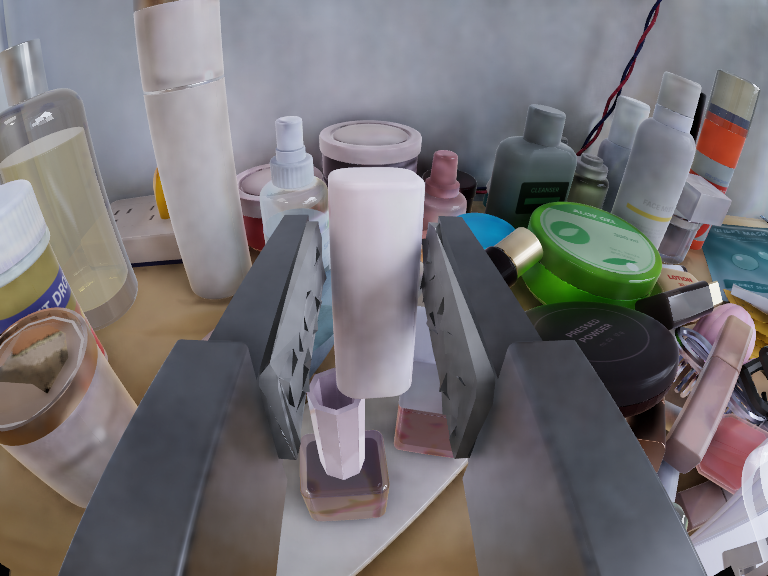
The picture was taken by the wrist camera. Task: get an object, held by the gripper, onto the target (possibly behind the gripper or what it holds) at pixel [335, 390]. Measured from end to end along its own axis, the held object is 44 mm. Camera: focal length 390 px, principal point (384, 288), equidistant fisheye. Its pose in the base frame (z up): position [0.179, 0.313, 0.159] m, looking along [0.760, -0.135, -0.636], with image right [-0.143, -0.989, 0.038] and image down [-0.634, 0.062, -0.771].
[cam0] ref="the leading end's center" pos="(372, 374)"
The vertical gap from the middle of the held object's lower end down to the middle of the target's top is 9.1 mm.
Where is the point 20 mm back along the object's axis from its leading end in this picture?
(373, 294)
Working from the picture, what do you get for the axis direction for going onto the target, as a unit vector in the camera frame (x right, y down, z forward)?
[-0.04, 0.77, 0.64]
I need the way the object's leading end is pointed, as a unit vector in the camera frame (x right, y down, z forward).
[-0.02, 0.89, 0.45]
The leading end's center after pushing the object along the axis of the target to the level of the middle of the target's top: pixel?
(371, 397)
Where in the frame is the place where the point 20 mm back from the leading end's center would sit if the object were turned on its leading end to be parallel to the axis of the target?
(374, 307)
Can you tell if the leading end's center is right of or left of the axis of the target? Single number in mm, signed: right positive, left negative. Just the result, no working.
8.7
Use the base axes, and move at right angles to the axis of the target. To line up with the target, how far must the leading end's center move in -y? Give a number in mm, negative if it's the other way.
-8.5
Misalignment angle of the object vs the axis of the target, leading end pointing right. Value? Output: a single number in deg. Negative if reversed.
-0.1
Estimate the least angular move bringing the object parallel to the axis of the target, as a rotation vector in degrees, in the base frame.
[-1, -12, 0]
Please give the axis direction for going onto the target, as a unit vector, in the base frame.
[0.00, 0.00, -1.00]
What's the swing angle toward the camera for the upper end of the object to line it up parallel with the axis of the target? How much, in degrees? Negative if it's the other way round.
12.5
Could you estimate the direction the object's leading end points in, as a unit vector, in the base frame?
[-0.22, 0.01, -0.98]
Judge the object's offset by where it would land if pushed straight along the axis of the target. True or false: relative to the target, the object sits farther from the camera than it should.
False
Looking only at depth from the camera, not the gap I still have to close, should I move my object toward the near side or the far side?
Toward the far side.
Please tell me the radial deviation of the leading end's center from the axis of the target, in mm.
9.0
